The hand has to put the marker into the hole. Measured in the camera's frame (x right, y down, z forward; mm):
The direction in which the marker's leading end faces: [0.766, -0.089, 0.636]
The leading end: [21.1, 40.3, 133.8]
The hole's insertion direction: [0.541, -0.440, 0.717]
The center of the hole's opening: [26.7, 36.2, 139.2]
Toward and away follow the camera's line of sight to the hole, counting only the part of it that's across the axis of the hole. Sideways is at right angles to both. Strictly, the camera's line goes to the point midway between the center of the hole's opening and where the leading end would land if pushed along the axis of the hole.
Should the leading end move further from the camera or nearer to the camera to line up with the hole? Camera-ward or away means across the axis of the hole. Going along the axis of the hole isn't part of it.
nearer

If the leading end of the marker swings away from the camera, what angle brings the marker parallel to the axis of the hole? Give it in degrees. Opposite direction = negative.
-9.4

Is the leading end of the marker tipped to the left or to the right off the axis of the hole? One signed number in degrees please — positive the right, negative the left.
22.8

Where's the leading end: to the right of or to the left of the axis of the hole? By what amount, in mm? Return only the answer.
0.8 mm left
